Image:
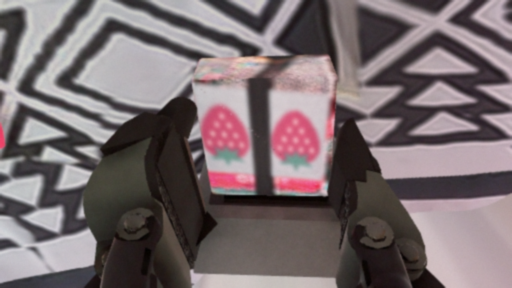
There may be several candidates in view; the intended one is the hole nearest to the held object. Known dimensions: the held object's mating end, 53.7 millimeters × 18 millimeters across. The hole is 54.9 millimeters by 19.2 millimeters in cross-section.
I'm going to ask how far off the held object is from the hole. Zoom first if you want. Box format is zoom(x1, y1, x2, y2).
zoom(170, 58, 400, 288)
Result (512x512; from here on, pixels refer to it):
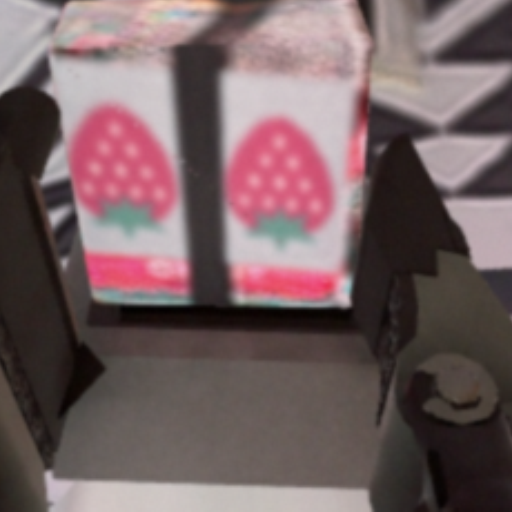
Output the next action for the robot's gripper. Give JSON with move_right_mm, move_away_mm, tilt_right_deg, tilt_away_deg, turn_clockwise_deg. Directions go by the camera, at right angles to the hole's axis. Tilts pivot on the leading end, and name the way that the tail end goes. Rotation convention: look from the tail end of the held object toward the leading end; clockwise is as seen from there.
{"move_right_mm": 4.1, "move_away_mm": 1.8, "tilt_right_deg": 0, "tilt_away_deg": 8, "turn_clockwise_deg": 0}
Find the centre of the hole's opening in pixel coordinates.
(240, 297)
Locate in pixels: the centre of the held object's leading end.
(222, 275)
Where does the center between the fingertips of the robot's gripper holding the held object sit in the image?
(216, 173)
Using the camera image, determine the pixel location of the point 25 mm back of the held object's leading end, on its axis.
(226, 181)
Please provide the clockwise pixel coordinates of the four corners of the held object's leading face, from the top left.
(102, 245), (342, 249), (355, 309), (92, 304)
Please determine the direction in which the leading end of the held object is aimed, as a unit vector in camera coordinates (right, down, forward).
[-0.01, 0.79, 0.62]
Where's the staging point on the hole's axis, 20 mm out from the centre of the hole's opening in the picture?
(246, 219)
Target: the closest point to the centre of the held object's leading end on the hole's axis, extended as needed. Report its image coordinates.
(242, 272)
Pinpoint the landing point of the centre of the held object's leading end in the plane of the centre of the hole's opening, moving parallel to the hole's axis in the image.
(221, 300)
